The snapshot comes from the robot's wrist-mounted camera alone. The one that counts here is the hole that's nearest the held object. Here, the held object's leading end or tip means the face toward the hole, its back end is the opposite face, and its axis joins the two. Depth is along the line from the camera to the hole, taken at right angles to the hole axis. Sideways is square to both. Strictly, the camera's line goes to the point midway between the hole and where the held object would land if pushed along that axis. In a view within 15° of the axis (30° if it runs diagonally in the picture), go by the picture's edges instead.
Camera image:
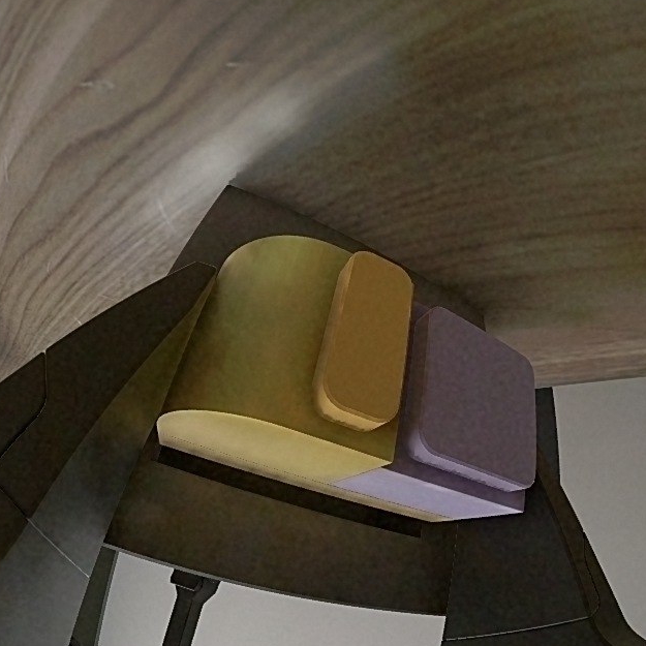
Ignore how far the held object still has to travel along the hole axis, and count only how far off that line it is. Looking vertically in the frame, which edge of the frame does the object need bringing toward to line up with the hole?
The bottom edge

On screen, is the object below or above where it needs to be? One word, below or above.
above

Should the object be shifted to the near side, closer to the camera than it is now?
Yes

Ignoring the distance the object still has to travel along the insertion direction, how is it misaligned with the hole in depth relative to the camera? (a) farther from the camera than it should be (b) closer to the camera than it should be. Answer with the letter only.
a

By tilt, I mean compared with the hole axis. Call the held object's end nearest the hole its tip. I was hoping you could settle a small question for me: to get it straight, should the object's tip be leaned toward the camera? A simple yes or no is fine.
Yes

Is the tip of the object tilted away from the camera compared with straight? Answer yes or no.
yes
